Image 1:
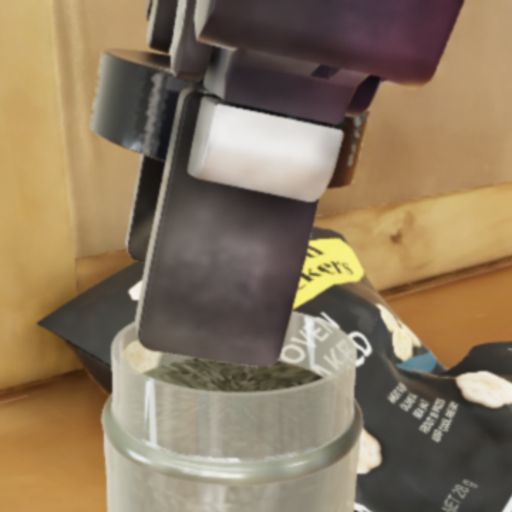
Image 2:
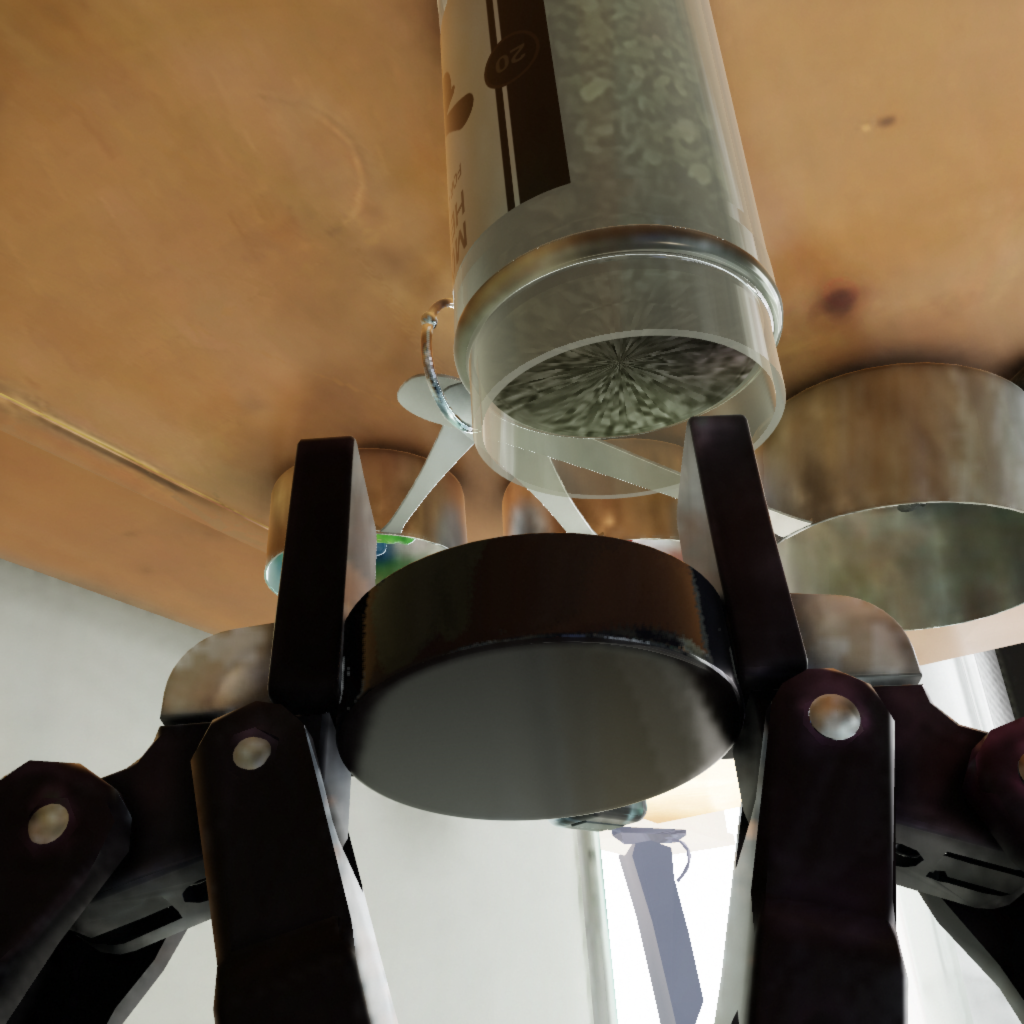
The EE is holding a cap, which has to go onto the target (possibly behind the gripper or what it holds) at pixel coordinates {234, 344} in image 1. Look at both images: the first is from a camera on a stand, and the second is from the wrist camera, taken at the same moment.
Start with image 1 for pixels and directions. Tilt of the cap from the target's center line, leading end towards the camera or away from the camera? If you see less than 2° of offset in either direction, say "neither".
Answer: neither
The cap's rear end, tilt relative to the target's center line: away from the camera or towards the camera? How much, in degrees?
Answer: 1° away
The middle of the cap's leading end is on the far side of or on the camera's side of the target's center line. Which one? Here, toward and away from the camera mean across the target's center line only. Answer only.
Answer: Far side
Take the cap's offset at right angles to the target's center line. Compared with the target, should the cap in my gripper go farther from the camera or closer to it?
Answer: It should go closer to the camera.
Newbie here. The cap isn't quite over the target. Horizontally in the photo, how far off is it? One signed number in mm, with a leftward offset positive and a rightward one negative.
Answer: +2.4 mm
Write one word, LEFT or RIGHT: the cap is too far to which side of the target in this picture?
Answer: LEFT
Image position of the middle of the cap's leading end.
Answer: (223, 152)
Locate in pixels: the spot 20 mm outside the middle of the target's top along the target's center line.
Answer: (236, 225)
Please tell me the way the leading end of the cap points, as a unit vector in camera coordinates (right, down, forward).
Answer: [-0.21, 0.92, 0.33]
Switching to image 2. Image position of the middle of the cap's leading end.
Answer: (533, 646)
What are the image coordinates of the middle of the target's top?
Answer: (628, 425)
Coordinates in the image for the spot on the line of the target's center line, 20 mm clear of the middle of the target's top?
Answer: (647, 567)
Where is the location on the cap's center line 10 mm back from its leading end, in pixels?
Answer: (540, 724)
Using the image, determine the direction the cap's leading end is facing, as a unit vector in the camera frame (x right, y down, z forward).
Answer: [-0.06, -0.79, 0.61]
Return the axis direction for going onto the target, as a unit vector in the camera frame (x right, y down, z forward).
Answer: [-0.06, -0.89, 0.46]
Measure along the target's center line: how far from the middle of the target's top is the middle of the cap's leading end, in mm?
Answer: 28.9 mm
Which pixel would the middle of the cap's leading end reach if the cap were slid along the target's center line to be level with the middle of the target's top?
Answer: (517, 434)
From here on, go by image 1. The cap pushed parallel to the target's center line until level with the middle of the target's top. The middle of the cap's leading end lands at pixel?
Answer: (220, 315)
